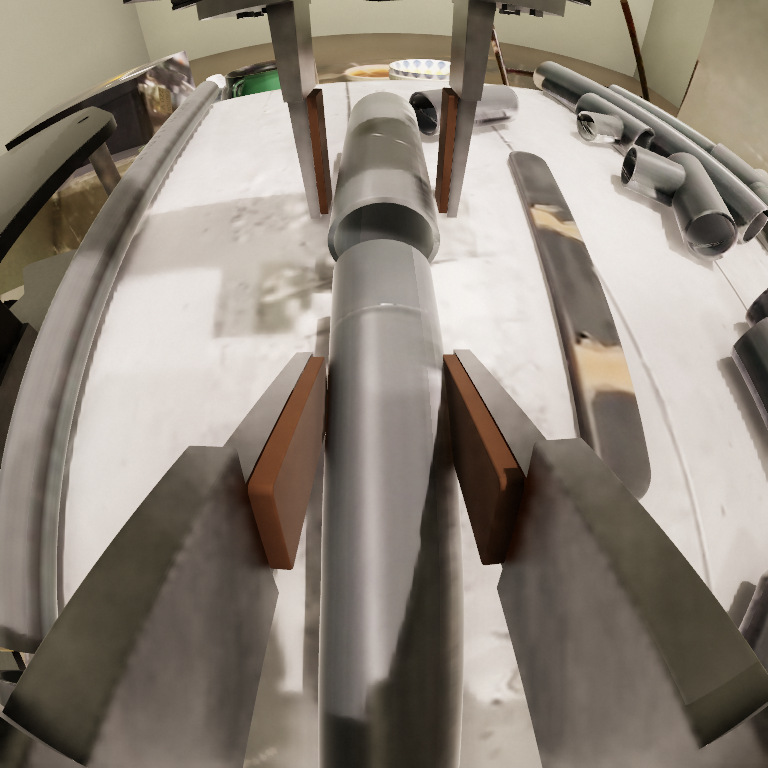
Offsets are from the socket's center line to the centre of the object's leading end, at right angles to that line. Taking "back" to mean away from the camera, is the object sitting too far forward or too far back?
too far back
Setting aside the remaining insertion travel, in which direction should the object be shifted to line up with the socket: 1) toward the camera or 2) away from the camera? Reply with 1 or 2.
1
